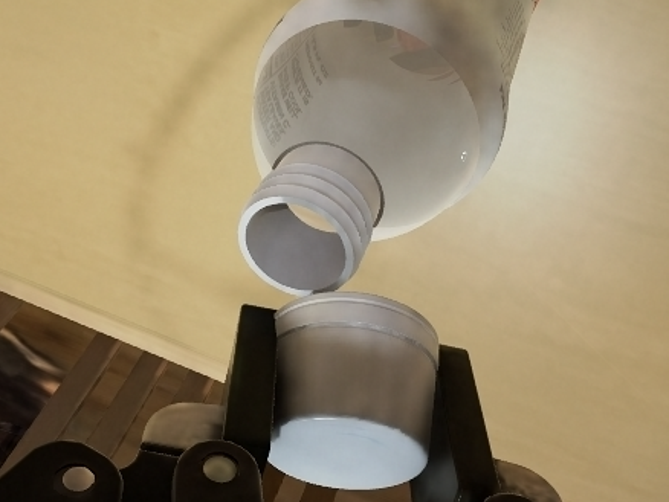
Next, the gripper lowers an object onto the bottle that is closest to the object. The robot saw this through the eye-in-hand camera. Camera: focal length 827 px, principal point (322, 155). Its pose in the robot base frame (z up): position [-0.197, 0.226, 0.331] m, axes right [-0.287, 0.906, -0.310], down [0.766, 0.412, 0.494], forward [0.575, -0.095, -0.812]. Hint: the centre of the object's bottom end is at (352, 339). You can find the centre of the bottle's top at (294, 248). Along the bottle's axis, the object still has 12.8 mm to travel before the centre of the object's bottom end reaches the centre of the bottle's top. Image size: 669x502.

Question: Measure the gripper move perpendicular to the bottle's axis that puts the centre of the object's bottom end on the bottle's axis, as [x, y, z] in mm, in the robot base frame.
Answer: [-3.3, -18.0, 0.0]
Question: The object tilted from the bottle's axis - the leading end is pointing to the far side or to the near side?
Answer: near side
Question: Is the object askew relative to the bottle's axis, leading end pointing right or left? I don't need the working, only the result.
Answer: left
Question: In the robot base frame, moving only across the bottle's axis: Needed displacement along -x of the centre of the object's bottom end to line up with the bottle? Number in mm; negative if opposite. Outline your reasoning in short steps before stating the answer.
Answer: Move right ≈ -18.1 mm, along [0.04, 1.00, 0.00]
Move to the far side ≈ -2.6 mm, along [1.00, -0.04, 0.00]
x: -18.1 × 0.04 + -2.6 × 1.0 = -3.3 mm
Final answer: 3.3
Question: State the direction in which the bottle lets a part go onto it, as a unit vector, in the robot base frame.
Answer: [0.00, 0.00, -1.00]
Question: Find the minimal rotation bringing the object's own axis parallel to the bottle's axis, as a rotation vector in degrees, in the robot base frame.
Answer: [16, -11, 0]
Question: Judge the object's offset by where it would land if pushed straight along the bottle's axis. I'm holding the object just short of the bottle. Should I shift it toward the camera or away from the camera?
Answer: I should shift it toward the camera.
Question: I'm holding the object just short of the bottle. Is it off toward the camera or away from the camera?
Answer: It's off away from the camera.
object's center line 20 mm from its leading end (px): (344, 439)
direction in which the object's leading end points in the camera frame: [0.10, -0.72, 0.68]
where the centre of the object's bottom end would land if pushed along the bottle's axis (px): (369, 296)
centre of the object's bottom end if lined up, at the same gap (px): (272, 287)
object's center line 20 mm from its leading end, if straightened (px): (319, 417)
